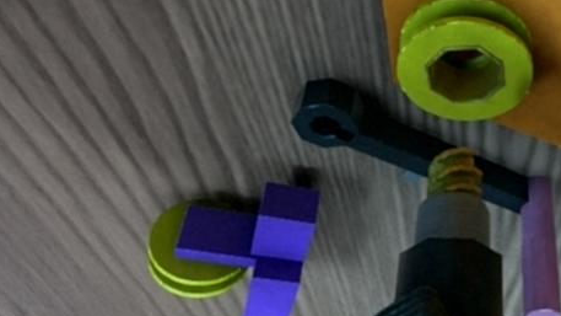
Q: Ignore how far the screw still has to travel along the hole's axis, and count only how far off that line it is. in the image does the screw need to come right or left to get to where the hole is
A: right
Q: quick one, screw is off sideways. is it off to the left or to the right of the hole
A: to the left
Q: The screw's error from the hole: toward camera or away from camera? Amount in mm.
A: Away from camera, 2.8 mm.
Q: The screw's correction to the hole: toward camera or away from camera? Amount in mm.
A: Toward camera, 2.8 mm.
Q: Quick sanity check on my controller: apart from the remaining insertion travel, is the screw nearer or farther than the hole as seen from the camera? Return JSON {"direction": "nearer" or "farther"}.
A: {"direction": "farther"}
